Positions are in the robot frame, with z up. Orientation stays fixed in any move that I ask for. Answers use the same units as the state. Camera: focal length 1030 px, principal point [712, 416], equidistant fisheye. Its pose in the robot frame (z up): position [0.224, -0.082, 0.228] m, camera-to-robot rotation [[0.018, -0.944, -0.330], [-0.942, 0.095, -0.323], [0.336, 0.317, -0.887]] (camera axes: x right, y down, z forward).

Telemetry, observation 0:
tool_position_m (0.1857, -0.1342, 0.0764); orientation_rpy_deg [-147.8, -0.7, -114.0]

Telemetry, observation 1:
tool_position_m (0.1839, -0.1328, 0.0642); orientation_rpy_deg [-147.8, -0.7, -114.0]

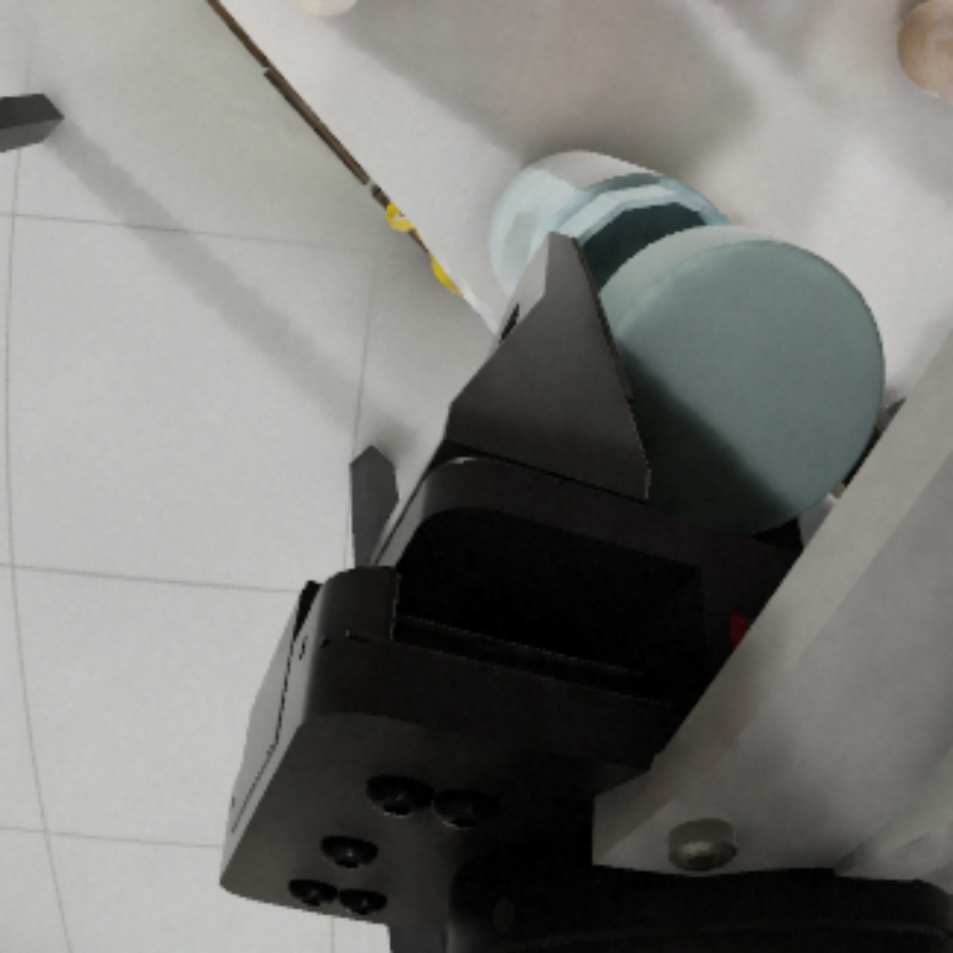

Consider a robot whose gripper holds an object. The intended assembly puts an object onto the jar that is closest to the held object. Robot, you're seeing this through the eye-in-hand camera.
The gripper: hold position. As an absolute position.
(0.1839, -0.1328, 0.0642)
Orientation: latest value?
[-147.8, -0.7, -114.0]
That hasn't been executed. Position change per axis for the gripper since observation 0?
(-0.0018, 0.0014, -0.0122)
